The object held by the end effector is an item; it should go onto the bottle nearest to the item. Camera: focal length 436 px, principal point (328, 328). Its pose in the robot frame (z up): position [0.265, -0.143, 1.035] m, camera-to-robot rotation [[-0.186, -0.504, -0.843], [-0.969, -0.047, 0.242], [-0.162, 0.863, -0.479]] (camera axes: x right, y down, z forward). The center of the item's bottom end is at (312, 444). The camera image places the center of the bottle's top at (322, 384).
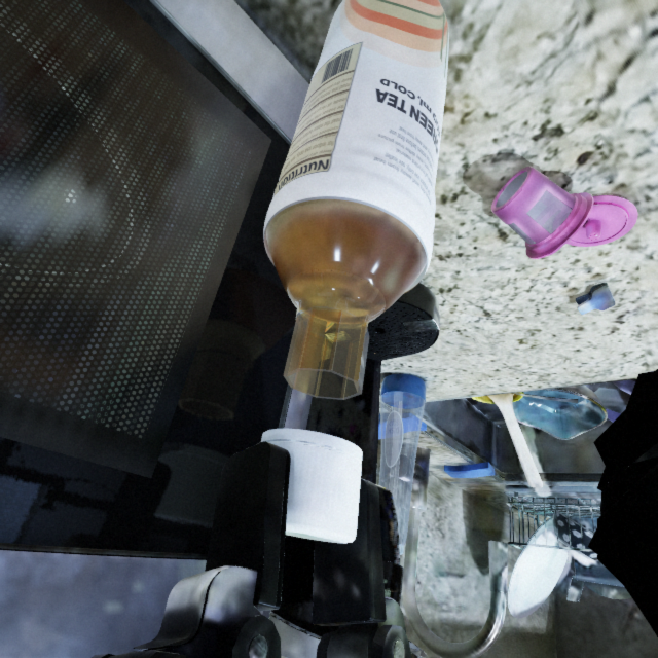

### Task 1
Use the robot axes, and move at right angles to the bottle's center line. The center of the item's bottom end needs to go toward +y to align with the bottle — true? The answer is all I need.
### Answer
no
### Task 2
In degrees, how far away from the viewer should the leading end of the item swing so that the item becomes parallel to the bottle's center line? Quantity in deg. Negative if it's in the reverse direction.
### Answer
-1
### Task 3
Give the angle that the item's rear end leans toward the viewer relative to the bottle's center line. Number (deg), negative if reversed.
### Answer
+1
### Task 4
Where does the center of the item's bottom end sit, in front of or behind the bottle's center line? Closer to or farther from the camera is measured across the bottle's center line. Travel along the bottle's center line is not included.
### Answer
behind
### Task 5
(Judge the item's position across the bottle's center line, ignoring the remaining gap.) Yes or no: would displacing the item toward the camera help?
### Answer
Yes
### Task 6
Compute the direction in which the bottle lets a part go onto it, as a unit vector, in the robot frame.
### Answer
[0.00, 0.00, -1.00]
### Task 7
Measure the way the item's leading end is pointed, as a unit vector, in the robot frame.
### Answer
[-0.01, 0.00, -1.00]
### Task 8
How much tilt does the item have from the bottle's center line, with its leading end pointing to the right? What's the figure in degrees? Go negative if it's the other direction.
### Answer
0
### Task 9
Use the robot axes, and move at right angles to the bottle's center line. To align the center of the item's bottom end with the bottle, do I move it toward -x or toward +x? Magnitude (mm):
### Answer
2.6 mm +x
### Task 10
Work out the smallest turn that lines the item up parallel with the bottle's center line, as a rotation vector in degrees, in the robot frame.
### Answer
[0, -1, 0]
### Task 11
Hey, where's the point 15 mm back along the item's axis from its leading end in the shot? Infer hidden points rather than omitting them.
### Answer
(302, 495)
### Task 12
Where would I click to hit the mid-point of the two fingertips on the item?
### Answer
(303, 467)
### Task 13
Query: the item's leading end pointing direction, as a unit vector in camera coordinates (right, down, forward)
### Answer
[0.16, -0.86, 0.49]
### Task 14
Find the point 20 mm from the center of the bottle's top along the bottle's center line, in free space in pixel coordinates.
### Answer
(311, 446)
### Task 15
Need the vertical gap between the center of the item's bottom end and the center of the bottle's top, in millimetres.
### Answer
18.6
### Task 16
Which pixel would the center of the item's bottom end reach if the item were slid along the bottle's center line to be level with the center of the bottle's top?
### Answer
(322, 387)
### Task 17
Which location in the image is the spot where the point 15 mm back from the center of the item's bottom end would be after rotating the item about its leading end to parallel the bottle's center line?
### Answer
(302, 495)
